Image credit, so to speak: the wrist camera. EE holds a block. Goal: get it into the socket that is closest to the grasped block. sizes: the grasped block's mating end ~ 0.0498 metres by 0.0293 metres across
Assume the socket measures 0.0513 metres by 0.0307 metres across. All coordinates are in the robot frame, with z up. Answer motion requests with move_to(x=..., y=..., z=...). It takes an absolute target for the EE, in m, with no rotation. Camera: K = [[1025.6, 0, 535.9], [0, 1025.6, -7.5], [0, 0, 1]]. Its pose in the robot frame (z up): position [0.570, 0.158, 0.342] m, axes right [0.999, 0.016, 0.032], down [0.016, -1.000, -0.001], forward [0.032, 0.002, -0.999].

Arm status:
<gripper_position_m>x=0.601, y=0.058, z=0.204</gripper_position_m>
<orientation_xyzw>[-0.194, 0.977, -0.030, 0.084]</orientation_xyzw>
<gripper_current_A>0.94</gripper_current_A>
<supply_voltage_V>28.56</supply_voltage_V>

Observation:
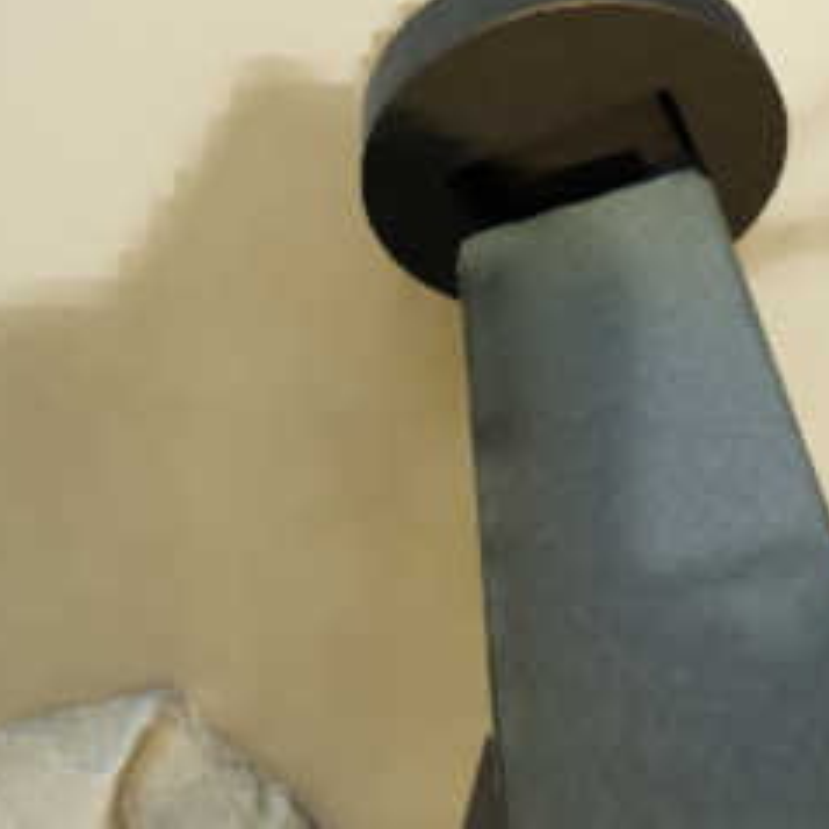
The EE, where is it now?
x=0.601, y=0.058, z=0.204
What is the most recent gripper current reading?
0.94 A
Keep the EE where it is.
move_to(x=0.601, y=0.058, z=0.204)
